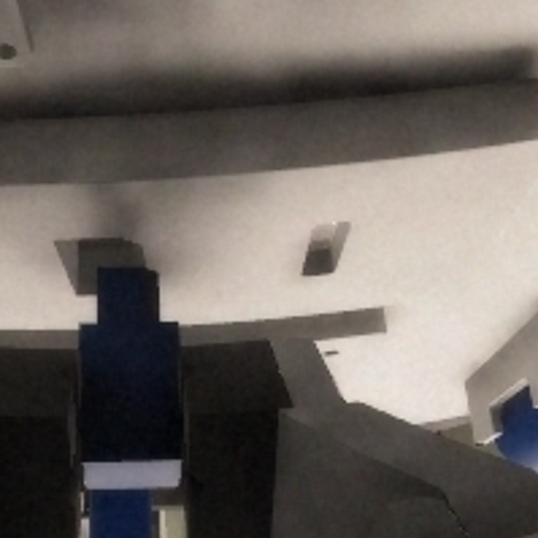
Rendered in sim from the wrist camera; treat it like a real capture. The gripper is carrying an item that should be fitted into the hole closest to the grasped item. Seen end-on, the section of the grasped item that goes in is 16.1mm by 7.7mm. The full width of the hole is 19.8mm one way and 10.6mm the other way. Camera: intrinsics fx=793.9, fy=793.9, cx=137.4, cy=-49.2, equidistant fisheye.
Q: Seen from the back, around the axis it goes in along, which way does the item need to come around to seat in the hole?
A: Counterclockwise

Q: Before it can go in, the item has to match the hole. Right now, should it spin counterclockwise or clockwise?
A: counterclockwise

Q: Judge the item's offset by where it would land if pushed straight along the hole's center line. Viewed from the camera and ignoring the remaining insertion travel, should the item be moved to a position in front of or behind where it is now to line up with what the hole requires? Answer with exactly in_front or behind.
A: in_front

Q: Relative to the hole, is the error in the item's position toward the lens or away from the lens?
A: Away from the lens

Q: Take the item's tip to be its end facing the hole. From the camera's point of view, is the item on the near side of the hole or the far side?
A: The far side.

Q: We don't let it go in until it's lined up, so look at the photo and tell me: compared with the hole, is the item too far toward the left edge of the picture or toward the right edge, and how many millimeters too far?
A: Toward the right edge, 3 mm
